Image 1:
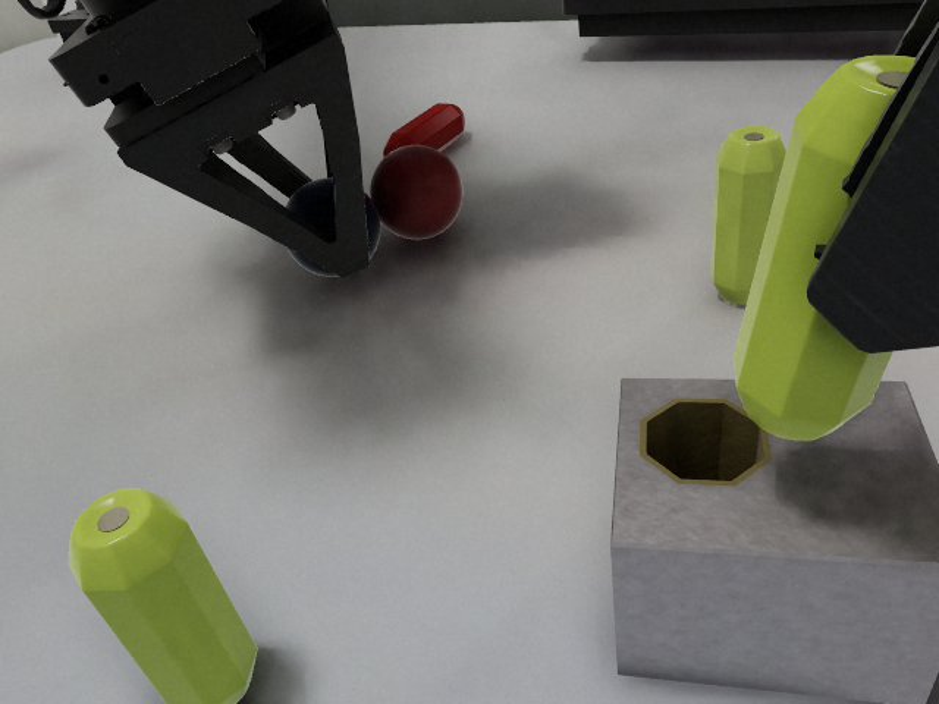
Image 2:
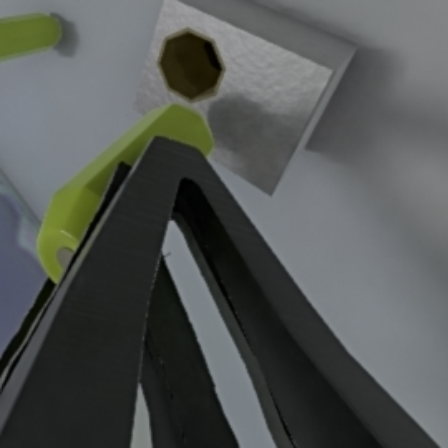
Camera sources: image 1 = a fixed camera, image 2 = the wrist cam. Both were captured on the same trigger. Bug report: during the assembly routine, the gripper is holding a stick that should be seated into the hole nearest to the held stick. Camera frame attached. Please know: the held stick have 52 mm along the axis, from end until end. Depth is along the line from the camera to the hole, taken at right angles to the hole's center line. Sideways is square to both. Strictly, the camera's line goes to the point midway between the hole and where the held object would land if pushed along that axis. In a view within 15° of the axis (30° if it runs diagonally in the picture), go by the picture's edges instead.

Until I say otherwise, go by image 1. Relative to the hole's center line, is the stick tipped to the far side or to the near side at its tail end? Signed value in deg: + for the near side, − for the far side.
+1

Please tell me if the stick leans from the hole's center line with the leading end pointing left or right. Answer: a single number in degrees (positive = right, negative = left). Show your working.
Leading end at [788, 411]
50 mm back along its center line: [897, 93]
If it were straight, that would be at [832, 89]
The difference has a component of 64.7 px right
At about 9.78 px/mm, that's 64.7 / 9.78 = 6.6 mm
Its tail end leans asin(6.6 / 50) = 8° that way, so its leading end points left
So: -8

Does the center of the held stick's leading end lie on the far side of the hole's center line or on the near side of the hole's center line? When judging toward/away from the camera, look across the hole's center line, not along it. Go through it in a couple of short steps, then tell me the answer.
Image 1: leading end at [788, 411], hole at [703, 439]
Image 2: leading end at [187, 127], hole at [189, 65]
Let g be the gap along the axis, d the offset away from image 1's camera, and s the offset to the right in image 1
s ≈ 12.8 mm
In image 1 it looks 5.2 mm out along the axis: 0.72 g + 0.69 d - 0.04 s = 5.2
In image 2 it looks 7.5 mm out along the axis: 0.52 g - 0.71 d - 0.48 s = 7.5
Solving: g = 15.5 mm, d = -7.9 mm
So: Near side
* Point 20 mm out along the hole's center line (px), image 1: [707, 351]
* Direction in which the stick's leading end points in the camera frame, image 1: [0.03, 0.77, 0.64]
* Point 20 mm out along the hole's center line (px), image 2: [153, 82]
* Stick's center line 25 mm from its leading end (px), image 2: [144, 176]
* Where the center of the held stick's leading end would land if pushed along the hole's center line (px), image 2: [211, 110]
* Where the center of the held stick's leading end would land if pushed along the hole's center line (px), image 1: [778, 481]
